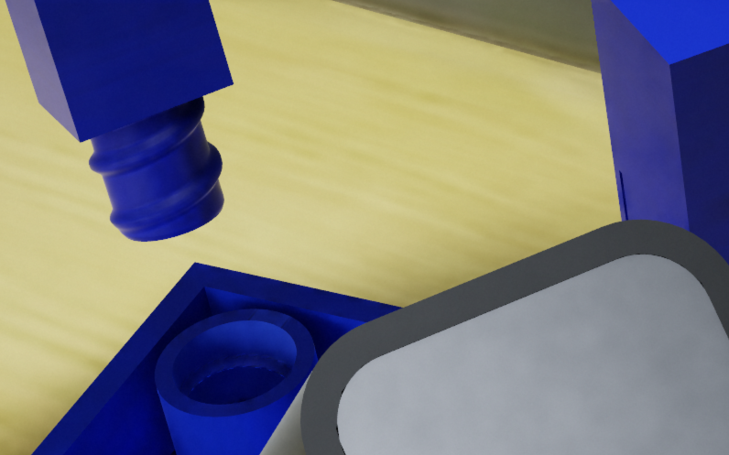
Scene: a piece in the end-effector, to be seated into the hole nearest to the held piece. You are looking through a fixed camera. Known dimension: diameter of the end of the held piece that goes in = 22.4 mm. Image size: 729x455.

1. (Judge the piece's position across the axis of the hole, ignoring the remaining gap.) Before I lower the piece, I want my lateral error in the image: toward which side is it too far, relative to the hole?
The left.
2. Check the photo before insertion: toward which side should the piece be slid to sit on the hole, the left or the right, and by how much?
The right, 4 mm
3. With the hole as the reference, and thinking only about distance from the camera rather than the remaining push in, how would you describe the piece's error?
Closer to the camera than the target
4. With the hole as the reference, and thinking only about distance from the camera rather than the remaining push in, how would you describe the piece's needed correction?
Further from the camera
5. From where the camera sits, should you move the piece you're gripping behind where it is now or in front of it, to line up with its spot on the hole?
Behind
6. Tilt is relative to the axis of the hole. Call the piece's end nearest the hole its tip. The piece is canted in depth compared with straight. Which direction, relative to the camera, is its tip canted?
Toward the camera
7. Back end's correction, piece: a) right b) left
a
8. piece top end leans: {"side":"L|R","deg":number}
{"side":"L","deg":2}
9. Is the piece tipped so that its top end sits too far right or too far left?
left
